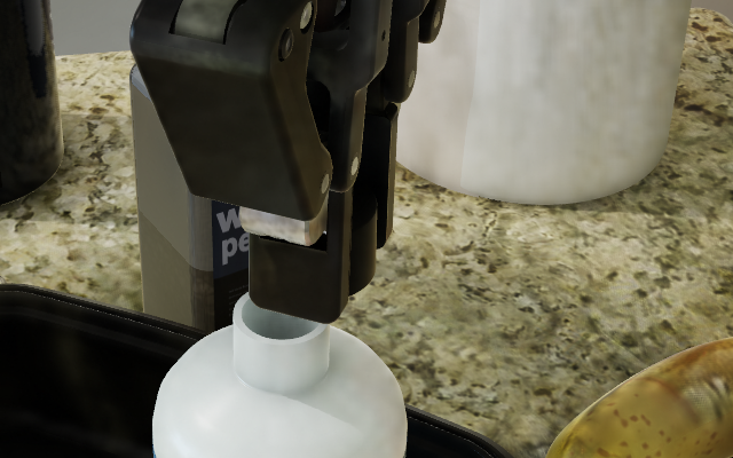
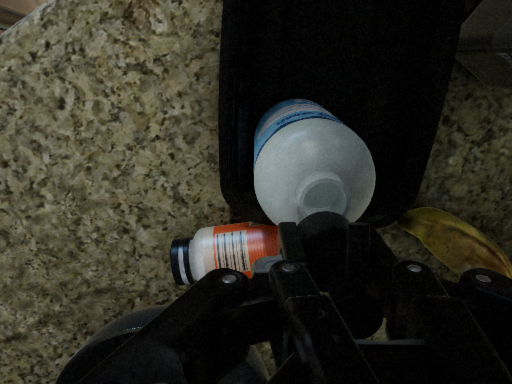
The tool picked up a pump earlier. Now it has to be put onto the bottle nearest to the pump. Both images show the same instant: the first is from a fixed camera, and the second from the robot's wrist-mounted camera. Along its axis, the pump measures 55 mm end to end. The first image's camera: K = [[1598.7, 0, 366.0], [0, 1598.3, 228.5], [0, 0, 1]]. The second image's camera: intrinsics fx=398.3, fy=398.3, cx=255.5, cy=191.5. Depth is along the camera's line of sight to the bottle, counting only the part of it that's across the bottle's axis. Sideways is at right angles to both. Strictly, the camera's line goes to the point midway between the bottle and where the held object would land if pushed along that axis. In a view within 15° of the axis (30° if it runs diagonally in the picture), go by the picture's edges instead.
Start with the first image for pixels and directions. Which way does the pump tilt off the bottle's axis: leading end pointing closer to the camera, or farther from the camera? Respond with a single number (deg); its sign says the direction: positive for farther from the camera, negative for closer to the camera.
-1
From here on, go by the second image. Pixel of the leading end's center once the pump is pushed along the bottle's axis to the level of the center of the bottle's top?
(317,223)
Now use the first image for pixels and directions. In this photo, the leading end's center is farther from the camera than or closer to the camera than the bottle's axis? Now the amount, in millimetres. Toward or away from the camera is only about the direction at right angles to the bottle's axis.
Closer, 6.5 mm
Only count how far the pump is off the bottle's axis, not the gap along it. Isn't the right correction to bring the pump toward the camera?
No
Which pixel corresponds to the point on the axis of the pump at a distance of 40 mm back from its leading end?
(318,123)
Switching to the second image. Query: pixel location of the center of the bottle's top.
(325,203)
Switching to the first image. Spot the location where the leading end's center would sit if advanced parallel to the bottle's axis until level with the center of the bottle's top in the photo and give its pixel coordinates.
(316,330)
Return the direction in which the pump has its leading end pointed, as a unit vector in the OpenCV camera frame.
[-0.02, 0.82, 0.57]
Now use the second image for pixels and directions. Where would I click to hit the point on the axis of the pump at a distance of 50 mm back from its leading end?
(352,309)
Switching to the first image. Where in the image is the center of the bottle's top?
(281,313)
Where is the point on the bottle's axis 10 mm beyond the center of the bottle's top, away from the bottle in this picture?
(282,281)
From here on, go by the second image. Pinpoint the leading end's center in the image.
(323,241)
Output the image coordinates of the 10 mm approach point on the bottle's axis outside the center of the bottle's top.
(328,210)
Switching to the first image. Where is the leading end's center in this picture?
(317,267)
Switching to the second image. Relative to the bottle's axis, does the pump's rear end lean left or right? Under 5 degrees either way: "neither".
neither
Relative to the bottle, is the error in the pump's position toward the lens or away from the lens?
Away from the lens
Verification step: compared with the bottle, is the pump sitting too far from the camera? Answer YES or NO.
YES
